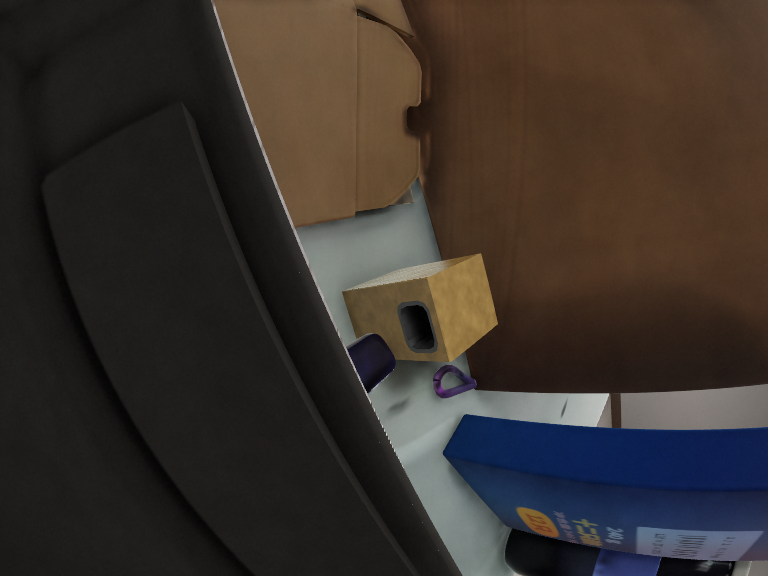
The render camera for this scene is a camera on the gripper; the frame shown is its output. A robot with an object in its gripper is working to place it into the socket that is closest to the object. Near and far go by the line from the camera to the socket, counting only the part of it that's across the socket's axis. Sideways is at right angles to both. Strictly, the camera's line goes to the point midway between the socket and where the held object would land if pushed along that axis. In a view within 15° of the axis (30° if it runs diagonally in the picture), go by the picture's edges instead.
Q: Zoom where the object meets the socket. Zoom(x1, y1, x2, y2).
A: zoom(330, 280, 460, 410)
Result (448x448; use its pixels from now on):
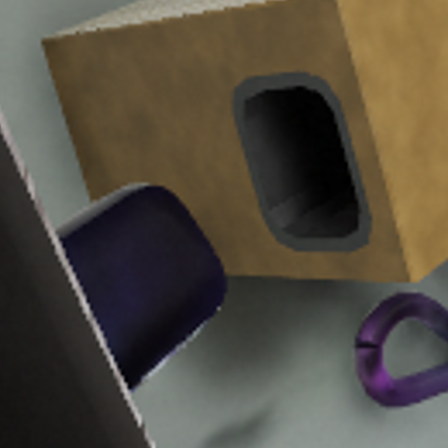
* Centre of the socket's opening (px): (300, 164)
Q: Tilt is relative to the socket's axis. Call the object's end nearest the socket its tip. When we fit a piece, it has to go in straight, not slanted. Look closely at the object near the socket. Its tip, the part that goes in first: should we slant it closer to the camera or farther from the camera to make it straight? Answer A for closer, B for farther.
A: A
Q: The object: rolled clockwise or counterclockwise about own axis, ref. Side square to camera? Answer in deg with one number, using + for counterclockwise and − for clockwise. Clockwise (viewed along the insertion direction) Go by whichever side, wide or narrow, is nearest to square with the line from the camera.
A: -9
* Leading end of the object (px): (175, 240)
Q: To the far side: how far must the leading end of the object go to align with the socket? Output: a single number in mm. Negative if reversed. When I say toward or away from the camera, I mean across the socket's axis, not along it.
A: 0
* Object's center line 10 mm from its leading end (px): (117, 288)
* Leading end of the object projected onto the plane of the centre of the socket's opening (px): (302, 165)
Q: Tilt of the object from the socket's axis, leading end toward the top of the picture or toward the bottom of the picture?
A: Up
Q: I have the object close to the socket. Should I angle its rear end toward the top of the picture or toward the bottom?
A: Top
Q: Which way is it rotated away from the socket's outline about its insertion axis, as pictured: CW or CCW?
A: CCW
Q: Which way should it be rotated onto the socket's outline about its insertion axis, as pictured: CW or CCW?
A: CW
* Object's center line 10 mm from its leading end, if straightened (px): (106, 279)
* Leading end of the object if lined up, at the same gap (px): (173, 238)
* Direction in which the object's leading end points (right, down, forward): [0.57, -0.36, 0.74]
